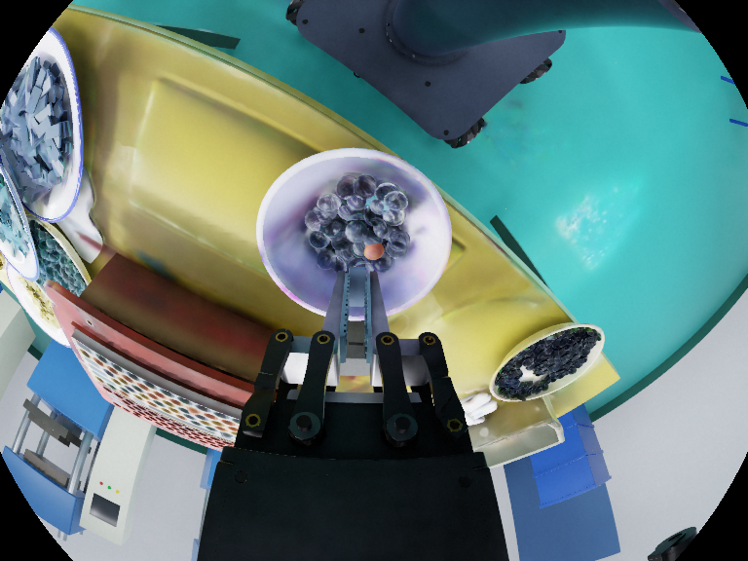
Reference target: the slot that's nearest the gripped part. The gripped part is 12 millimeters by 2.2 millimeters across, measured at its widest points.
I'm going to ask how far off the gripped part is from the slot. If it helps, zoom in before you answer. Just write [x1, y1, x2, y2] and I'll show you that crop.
[330, 250, 440, 360]
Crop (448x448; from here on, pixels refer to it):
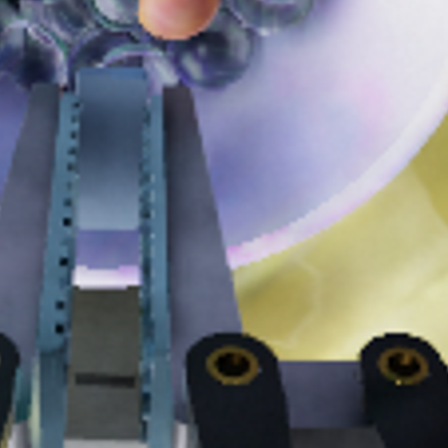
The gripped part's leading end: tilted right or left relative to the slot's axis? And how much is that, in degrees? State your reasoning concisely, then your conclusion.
Leading end at (108, 226)
30 mm back along its center line: (111, 93)
If it were straight, that would be at (121, 96)
The difference has a component of 10.2 px left
At about 6.13 px/mm, that's 10.2 / 6.13 = 1.7 mm
Its rear end leans asin(1.7 / 30) = 3° that way, so its leading end points right
=> Right, 3°
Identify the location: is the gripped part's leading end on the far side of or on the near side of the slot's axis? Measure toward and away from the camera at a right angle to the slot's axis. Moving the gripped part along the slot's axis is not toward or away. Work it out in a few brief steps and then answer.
Leading end at (108, 226), slot at (105, 380)
Gap along the axis ≈ 40.1 mm
Pushed straight in, it lands at (94, 364)
Its miss has a component of 15.2 px to the far side
Scale that way ≈ 3.85 px/mm
Offset = 15.2 / 3.85 = 3.9 mm
=> Far side
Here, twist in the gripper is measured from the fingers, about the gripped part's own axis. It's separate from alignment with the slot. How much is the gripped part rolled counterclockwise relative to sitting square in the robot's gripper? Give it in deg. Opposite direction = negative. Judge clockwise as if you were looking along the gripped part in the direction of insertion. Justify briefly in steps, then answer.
Across its leading end, its midline runs from (75, 226) to (141, 227)
Square in the fingers, that would run from (75, 225) to (141, 227)
So it's rolled about 2° counterclockwise
=> 2
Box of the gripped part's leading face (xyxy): [75, 222, 141, 231]
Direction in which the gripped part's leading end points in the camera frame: [-0.06, 0.78, 0.62]
